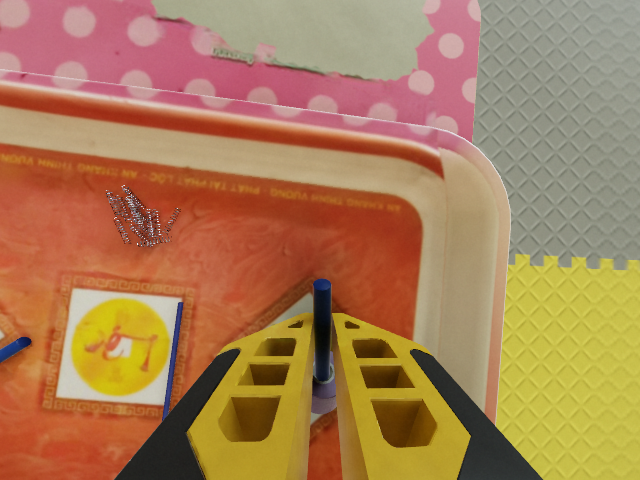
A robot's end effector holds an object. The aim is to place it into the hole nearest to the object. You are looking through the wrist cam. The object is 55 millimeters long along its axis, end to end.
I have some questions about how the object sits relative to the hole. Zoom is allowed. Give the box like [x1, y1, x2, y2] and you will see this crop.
[270, 330, 370, 430]
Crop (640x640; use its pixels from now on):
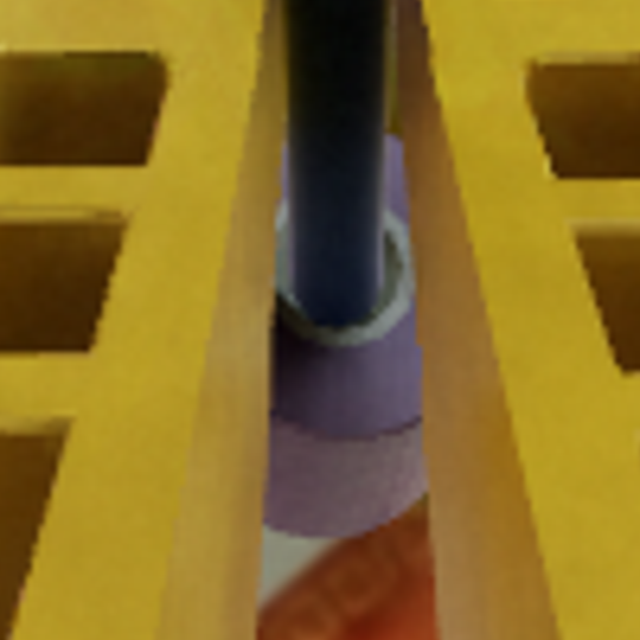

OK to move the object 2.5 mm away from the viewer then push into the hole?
No. Tilt the object's rear end 7° to the right, pivoting on its leading end. Then make that move, and push it straight in.

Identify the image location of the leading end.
(336, 281)

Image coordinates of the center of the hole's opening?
(336, 261)

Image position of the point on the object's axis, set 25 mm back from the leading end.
(335, 58)

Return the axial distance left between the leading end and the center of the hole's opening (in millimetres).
1.6 mm

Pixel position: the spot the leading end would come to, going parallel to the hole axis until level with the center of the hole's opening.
(333, 294)

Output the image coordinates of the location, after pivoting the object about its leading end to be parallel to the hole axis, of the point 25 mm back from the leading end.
(385, 61)
